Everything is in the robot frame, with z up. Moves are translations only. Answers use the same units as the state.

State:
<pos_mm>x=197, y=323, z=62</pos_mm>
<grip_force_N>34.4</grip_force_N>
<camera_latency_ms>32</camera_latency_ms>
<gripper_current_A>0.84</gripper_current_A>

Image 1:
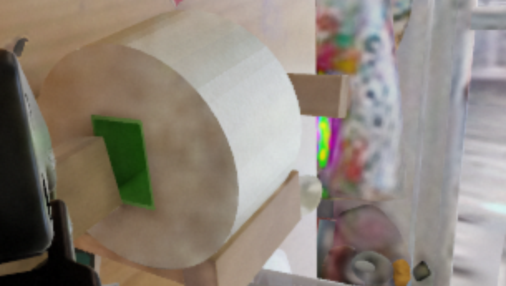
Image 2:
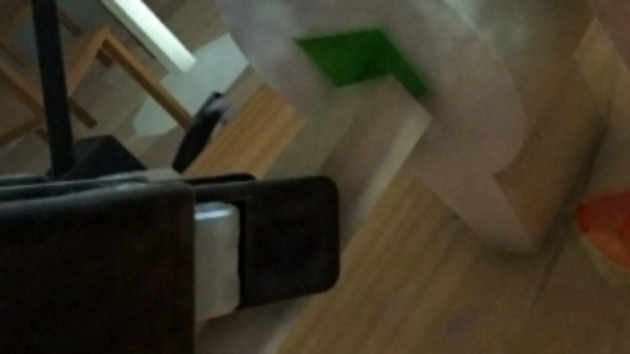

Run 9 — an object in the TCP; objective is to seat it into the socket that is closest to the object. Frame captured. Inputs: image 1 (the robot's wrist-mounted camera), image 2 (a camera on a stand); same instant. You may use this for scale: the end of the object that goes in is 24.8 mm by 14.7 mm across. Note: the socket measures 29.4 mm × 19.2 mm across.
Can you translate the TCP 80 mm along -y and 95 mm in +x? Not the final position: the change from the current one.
x=95, y=-80, z=0
